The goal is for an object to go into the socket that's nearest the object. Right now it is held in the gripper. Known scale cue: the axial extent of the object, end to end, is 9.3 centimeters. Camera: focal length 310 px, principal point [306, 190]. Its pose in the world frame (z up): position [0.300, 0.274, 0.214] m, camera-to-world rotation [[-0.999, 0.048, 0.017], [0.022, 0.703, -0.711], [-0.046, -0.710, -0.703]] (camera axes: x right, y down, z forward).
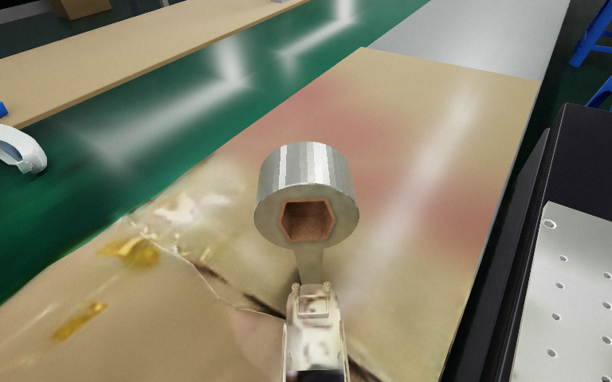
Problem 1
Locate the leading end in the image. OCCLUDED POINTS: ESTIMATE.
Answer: [311, 284]
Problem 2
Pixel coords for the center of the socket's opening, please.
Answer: [306, 221]
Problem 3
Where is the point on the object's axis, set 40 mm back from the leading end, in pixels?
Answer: [314, 362]
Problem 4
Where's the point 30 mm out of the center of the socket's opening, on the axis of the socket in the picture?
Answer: [308, 267]
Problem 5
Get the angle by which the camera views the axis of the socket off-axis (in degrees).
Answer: 50.3°
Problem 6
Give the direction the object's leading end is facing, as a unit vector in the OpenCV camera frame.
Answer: [-0.02, -0.72, 0.69]
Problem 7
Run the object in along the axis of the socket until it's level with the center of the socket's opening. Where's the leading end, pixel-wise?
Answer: [310, 243]
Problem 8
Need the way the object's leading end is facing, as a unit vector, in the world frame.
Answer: [0.00, -1.00, 0.03]
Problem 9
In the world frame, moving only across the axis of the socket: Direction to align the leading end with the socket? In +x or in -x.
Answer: +x
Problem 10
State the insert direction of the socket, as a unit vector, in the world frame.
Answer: [0.00, -1.00, 0.00]
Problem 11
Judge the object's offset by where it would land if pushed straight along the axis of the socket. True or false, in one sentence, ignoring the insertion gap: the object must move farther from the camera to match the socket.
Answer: False, it must not move farther from the camera.
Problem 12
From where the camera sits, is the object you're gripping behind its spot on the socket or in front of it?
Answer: Behind
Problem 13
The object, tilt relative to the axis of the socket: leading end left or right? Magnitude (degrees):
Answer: Right, 0.1°
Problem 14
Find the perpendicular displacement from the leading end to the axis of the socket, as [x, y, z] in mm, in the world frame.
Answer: [1.3, 0.0, 22.0]
